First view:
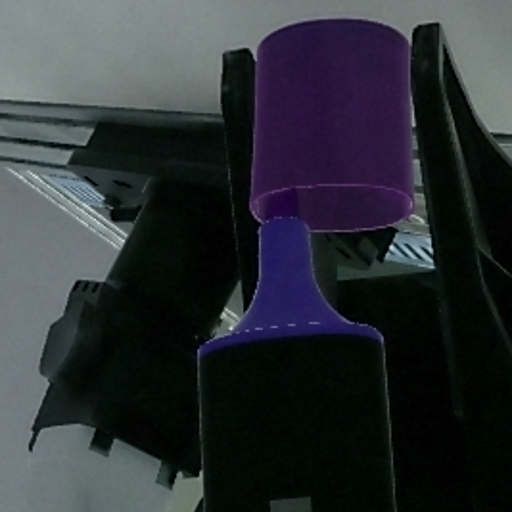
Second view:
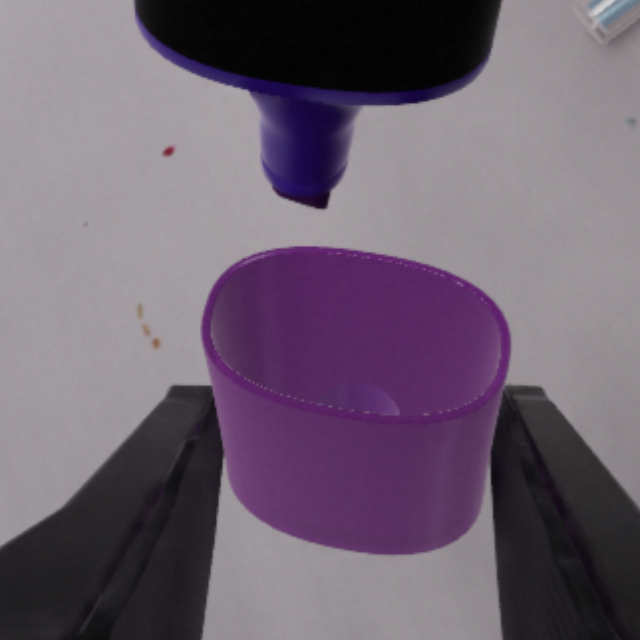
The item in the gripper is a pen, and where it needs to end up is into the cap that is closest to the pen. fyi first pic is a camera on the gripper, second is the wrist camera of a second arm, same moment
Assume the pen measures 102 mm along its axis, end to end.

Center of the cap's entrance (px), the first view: (332, 209)
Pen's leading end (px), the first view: (282, 189)
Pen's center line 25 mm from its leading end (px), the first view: (290, 341)
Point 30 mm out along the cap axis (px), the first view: (331, 382)
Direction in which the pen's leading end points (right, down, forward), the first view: [-0.06, -0.96, 0.27]
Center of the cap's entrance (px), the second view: (355, 330)
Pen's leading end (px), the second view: (302, 202)
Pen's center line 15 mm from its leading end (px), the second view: (309, 101)
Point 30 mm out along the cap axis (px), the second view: (355, 118)
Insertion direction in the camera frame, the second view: [0.00, 0.64, 0.77]
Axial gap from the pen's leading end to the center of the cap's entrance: 2.2 mm
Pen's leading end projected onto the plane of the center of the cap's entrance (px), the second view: (302, 216)
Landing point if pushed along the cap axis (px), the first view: (282, 177)
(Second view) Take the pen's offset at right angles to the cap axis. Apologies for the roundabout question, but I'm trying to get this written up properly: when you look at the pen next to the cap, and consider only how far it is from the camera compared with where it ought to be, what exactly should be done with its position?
Move it closer to the camera
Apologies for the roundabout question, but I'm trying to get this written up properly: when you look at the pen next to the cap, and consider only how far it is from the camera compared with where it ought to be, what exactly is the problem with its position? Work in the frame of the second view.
It's too far from the camera
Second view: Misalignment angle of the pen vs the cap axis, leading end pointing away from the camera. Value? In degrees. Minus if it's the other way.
1
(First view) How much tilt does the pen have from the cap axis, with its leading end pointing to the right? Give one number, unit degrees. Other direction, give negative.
-4
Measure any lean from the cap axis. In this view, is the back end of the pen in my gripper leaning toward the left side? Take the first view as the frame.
No
